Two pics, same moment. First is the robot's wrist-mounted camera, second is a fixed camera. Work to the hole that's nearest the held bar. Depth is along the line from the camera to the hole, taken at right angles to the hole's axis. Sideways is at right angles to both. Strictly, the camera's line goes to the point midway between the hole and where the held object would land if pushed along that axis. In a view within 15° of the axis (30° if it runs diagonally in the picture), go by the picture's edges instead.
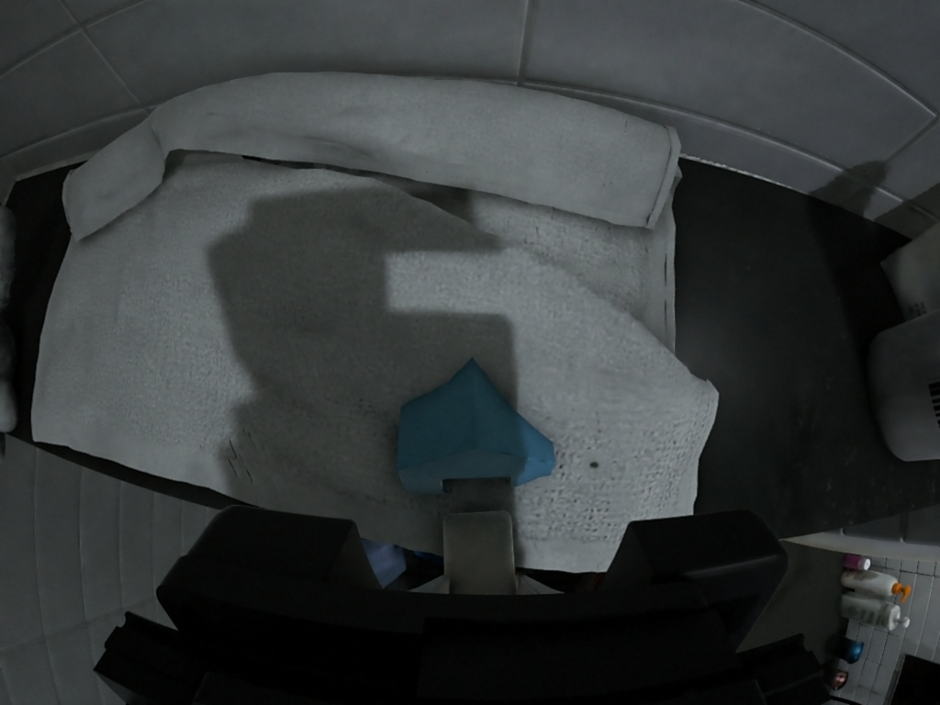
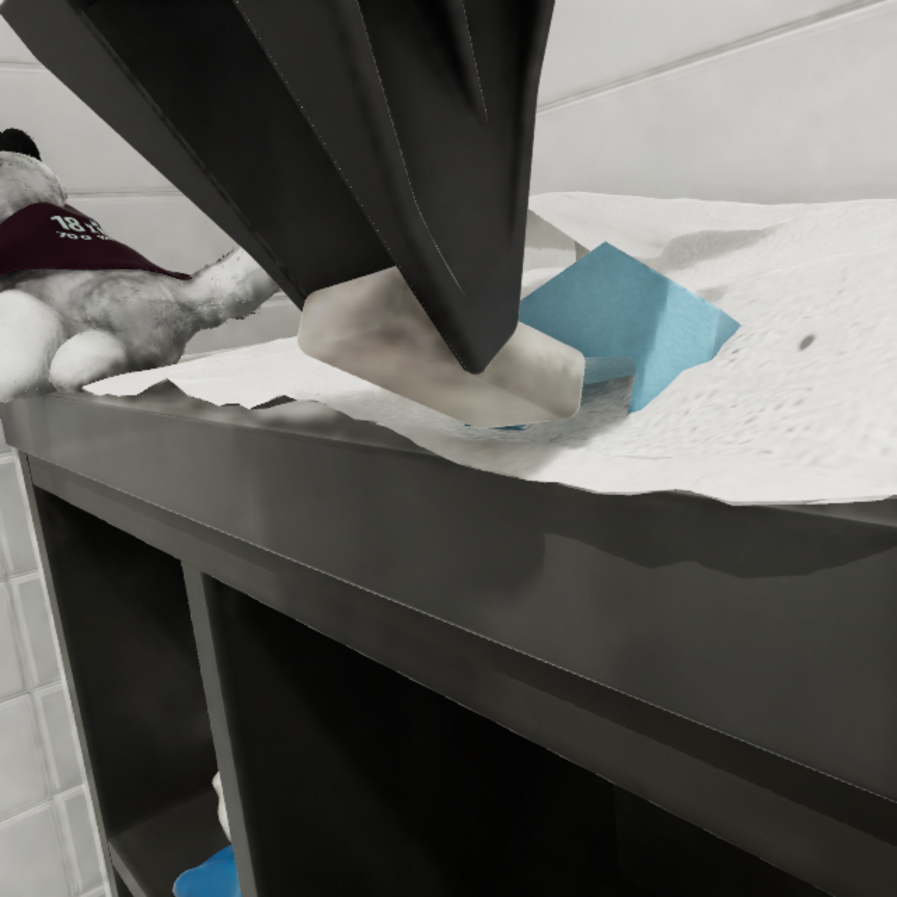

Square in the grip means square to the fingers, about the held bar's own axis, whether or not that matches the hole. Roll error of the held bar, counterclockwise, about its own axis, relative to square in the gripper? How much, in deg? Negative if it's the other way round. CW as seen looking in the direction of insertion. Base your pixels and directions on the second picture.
+6.7
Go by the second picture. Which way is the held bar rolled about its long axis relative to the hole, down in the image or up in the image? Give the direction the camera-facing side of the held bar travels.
up
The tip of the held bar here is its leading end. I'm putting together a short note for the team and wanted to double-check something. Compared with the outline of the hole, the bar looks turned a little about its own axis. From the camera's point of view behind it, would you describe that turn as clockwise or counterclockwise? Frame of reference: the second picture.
Counterclockwise
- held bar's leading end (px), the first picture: x=477, y=515
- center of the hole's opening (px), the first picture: x=476, y=485
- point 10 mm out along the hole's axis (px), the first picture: x=477, y=509
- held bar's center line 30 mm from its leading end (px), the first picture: x=481, y=590
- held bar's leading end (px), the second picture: x=534, y=393
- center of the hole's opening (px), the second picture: x=572, y=394
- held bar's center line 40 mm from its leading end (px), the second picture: x=381, y=322
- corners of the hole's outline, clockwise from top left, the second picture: x=527, y=358, x=638, y=356, x=623, y=434, x=512, y=428
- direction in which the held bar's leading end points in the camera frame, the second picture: [0.68, 0.24, 0.69]
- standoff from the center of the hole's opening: 12 mm
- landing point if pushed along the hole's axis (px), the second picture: x=569, y=410
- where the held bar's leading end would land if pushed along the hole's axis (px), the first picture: x=476, y=488
